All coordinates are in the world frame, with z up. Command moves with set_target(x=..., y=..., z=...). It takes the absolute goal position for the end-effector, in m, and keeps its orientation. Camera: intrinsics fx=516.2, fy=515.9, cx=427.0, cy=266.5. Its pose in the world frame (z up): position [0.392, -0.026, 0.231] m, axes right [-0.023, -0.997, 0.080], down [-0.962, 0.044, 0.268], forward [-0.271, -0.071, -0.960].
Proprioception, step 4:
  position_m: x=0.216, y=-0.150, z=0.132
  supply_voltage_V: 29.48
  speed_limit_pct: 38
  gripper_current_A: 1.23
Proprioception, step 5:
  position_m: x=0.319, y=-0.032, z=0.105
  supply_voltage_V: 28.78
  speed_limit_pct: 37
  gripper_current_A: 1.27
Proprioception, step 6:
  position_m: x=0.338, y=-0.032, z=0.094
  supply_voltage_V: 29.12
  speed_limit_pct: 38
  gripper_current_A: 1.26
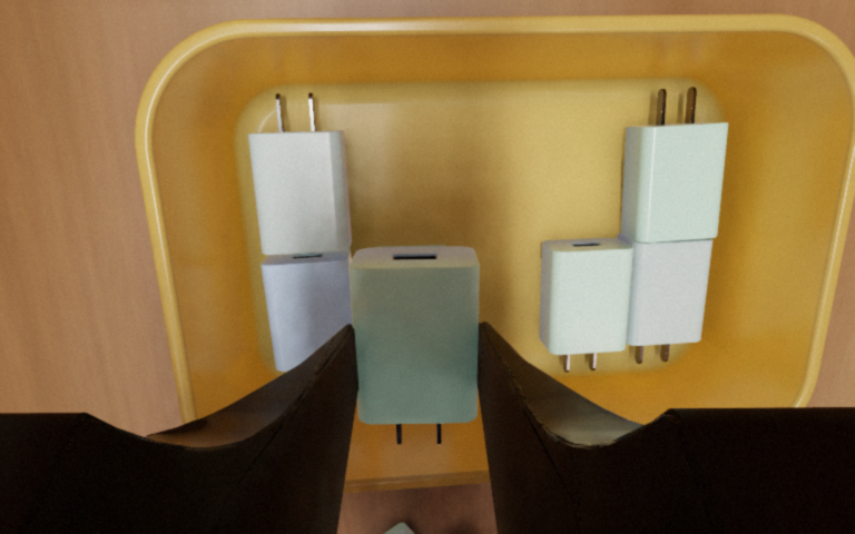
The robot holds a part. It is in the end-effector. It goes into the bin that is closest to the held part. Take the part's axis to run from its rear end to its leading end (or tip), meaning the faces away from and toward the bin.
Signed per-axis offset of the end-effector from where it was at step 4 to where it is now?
x=0.122, y=0.118, z=-0.038
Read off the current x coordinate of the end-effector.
0.338 m
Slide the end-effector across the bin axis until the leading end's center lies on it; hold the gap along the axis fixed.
set_target(x=0.346, y=-0.067, z=0.094)
